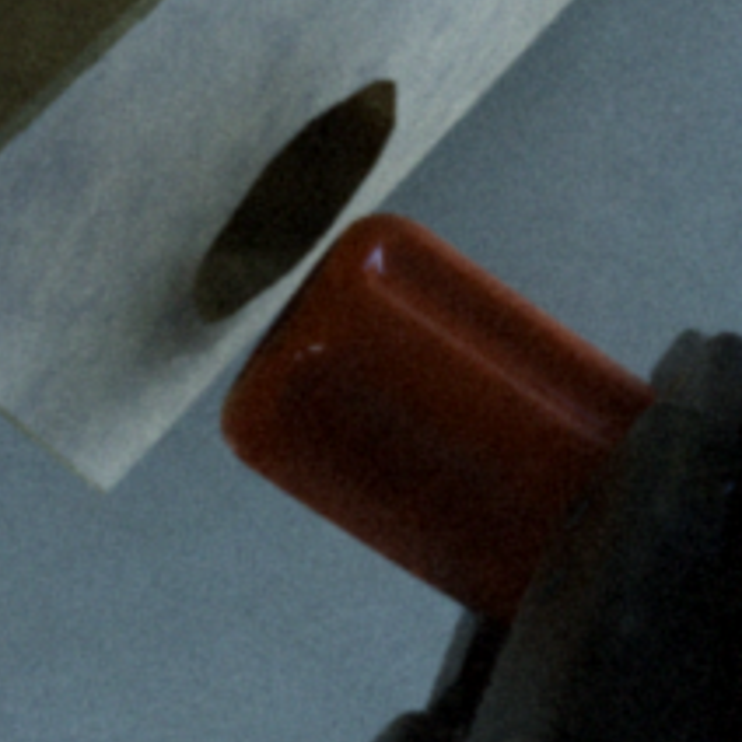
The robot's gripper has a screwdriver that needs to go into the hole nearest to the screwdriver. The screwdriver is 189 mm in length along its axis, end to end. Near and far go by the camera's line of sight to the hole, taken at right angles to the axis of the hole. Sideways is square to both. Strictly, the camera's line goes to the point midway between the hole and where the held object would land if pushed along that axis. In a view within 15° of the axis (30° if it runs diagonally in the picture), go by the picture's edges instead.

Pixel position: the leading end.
(285, 313)
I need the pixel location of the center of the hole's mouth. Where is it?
(299, 204)
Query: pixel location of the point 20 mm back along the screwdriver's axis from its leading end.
(453, 429)
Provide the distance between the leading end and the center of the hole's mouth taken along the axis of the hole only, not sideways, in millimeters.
6.1
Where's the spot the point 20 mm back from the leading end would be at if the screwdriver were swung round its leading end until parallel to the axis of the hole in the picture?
(444, 447)
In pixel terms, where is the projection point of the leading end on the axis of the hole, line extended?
(345, 242)
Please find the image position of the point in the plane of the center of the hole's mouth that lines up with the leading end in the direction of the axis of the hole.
(239, 273)
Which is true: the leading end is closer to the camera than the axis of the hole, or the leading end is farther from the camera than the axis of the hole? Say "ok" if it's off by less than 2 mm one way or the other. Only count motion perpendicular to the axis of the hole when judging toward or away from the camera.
ok
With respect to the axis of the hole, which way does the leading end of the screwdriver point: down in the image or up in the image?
Down
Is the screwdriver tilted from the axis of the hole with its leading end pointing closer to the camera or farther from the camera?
Closer
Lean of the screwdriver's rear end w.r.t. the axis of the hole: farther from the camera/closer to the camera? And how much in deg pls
17° farther
